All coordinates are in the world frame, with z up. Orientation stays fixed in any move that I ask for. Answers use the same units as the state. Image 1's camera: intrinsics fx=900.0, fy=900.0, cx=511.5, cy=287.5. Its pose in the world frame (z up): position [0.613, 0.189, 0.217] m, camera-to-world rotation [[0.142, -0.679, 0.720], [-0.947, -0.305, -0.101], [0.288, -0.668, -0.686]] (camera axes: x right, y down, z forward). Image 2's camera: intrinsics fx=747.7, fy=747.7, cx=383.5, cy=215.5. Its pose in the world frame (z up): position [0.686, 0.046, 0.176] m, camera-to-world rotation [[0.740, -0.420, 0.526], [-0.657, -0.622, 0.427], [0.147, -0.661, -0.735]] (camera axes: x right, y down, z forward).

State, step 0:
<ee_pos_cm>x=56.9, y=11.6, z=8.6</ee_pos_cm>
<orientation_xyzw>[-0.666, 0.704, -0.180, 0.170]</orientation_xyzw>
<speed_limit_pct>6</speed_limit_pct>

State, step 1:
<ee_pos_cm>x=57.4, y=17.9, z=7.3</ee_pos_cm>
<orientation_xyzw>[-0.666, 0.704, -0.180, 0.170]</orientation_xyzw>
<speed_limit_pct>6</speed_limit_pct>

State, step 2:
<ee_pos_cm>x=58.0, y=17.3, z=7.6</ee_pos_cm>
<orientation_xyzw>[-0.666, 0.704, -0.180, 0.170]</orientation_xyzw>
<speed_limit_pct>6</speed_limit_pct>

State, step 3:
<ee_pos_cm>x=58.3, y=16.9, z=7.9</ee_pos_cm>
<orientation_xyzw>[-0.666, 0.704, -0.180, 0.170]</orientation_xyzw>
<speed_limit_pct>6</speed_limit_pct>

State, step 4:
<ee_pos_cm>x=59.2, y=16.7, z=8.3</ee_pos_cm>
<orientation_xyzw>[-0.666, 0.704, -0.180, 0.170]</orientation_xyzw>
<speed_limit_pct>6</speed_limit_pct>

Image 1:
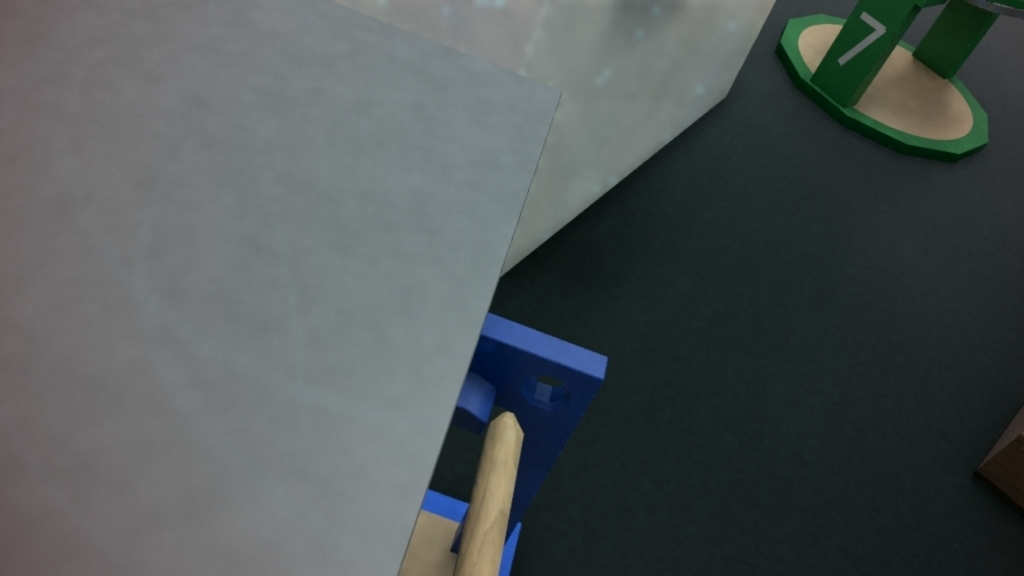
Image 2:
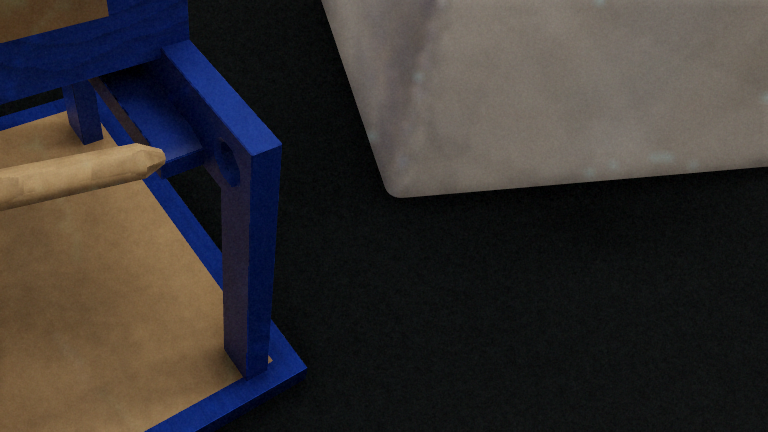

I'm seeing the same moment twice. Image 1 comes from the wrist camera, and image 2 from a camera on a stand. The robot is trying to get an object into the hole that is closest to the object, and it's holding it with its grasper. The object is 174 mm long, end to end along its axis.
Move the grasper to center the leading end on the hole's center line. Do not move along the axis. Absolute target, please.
x=59.1, y=15.9, z=8.2
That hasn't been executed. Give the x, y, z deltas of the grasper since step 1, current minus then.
x=1.8, y=-1.2, z=1.0
